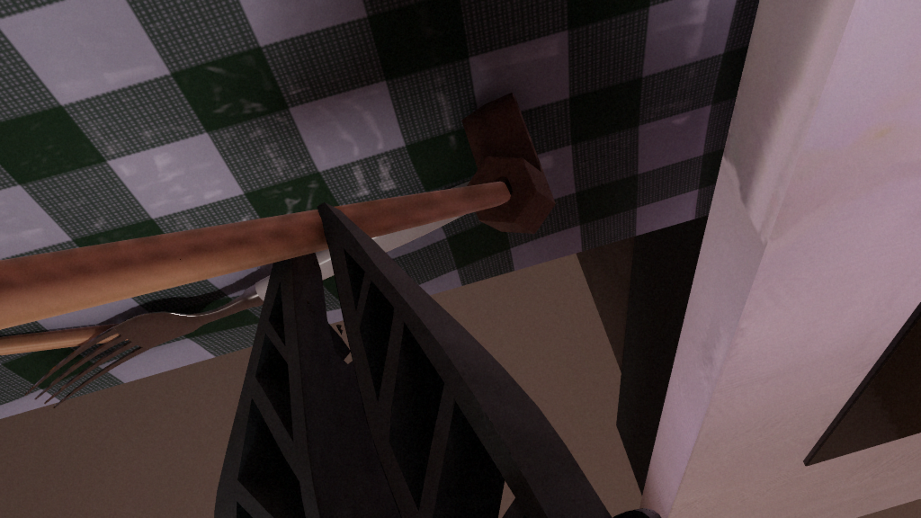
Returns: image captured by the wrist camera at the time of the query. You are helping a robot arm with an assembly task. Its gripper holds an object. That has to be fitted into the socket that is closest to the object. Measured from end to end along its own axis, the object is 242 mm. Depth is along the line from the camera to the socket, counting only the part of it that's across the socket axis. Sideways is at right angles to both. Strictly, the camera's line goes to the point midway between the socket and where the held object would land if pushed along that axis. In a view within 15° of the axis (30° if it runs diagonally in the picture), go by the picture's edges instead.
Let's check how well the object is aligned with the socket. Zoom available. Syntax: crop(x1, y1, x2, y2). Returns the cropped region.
crop(460, 160, 570, 270)
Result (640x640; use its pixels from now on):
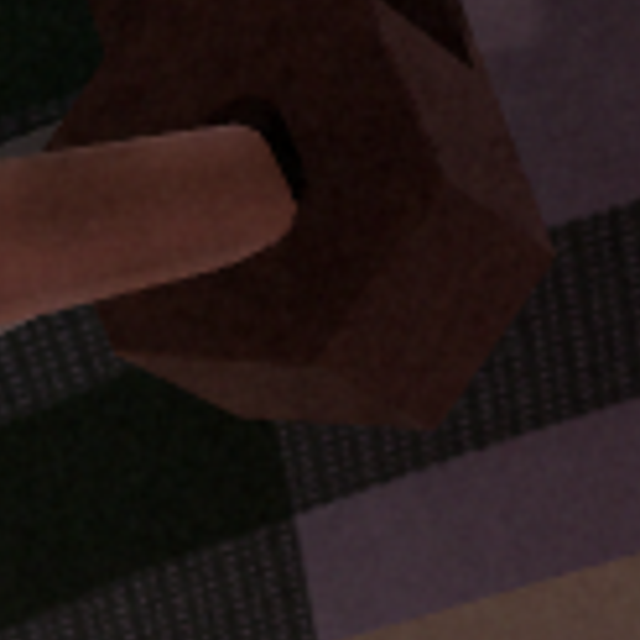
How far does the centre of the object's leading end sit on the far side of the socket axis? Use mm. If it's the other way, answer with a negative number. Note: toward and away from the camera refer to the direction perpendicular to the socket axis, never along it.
-5
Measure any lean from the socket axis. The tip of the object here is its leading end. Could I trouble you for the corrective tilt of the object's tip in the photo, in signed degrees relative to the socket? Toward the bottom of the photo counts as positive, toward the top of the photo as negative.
+9°
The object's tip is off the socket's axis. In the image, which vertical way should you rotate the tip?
Down
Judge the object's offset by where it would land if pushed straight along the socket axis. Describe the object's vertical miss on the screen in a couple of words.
Too far down
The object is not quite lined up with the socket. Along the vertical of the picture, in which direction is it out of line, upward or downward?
Downward
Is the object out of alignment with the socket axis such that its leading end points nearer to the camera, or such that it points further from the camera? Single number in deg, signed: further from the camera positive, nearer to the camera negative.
13
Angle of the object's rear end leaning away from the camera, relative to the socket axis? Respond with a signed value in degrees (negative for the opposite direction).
-13
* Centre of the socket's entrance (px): (234, 169)
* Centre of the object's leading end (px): (230, 196)
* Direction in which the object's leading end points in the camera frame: [0.28, -0.12, 0.95]
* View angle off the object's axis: 14 degrees
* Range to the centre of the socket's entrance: 26.7 cm
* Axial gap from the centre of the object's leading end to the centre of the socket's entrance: 11 mm
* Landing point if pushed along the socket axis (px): (305, 240)
